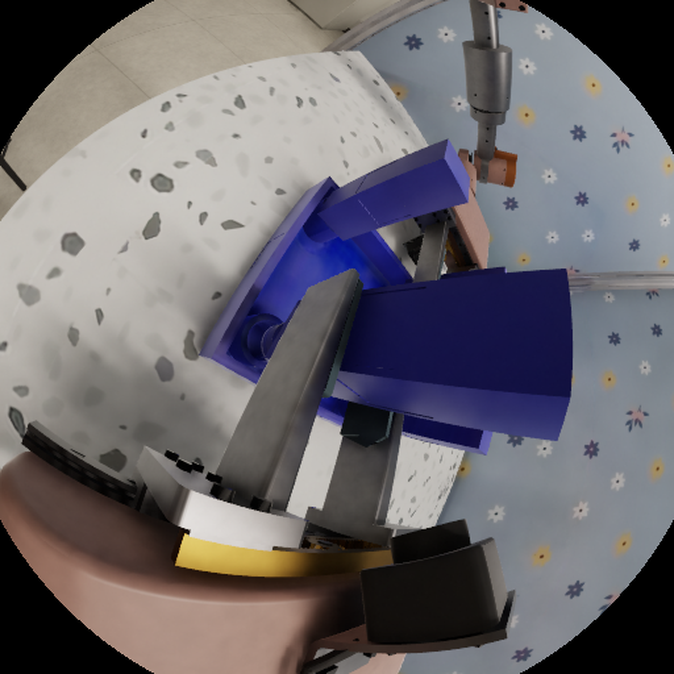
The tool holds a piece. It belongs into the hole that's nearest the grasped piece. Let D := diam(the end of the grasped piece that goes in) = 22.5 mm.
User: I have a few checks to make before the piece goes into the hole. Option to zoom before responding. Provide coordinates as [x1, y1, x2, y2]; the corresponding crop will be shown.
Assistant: [210, 240, 420, 450]
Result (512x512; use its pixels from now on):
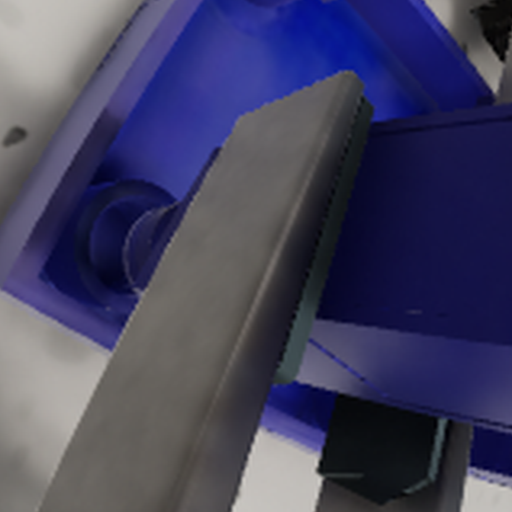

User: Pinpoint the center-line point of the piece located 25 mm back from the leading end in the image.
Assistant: (230, 260)

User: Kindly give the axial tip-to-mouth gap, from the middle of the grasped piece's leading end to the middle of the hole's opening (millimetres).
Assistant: 18.2

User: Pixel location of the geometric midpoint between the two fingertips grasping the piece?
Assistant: (372, 188)

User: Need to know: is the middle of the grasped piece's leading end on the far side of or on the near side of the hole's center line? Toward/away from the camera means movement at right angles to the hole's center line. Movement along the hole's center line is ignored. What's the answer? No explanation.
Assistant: Near side

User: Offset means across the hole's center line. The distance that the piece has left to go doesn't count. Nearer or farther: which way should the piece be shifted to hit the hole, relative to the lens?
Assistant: Farther

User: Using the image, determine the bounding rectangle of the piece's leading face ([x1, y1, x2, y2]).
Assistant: [121, 208, 203, 302]

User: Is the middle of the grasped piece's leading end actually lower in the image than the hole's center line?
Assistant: Yes

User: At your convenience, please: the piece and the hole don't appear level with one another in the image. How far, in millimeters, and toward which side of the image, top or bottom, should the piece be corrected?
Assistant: Toward the top, 1.8 mm

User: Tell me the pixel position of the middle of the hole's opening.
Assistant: (136, 246)

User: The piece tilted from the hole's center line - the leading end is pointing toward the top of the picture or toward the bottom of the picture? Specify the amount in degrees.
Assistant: 1 deg up

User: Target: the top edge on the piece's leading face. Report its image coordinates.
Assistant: (166, 208)

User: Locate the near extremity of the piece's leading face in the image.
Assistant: (120, 254)

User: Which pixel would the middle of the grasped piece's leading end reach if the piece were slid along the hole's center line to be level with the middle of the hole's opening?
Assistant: (126, 253)

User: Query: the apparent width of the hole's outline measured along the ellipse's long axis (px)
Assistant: 103

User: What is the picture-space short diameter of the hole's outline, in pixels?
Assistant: 91

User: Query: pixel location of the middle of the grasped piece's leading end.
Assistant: (163, 255)
